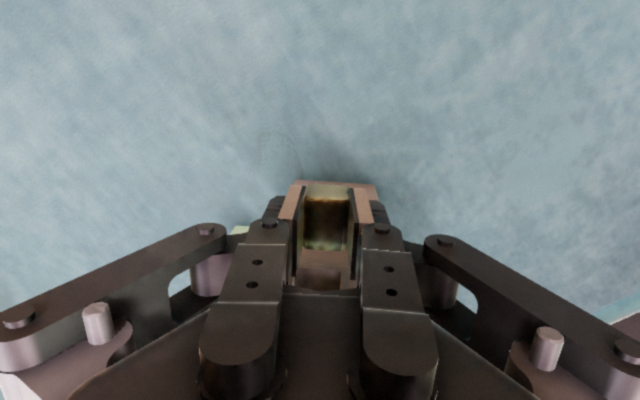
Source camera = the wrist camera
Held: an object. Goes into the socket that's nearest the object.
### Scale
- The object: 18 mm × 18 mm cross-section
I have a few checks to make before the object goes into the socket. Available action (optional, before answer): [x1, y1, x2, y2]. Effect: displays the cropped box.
[190, 150, 380, 340]
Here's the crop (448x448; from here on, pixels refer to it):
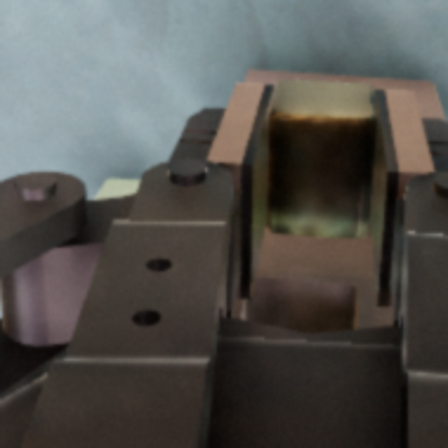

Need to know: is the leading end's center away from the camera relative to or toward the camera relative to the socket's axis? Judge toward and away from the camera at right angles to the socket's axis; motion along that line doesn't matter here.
away

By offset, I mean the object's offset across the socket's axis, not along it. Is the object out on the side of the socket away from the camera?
Yes

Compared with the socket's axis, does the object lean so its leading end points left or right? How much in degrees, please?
right, 1°

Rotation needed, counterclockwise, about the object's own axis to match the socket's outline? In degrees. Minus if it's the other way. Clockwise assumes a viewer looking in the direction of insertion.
1

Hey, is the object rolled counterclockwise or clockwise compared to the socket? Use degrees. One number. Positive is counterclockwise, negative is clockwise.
-1

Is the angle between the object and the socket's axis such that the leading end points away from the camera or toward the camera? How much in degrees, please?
away, 1°

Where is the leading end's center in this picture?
(318, 214)

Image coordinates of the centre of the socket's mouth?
(300, 311)

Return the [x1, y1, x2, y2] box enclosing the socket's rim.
[236, 276, 359, 349]

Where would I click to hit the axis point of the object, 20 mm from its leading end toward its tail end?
(324, 112)

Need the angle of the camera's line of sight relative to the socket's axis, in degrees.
57°

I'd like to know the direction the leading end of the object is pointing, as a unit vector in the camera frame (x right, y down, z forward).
[-0.04, 0.92, 0.38]

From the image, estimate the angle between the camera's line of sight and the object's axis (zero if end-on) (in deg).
62°

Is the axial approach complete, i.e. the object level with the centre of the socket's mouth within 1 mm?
no

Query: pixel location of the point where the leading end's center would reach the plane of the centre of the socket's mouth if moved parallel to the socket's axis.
(312, 294)

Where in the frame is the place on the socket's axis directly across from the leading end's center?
(305, 228)

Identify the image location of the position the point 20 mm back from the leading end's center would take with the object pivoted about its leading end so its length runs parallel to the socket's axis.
(325, 112)
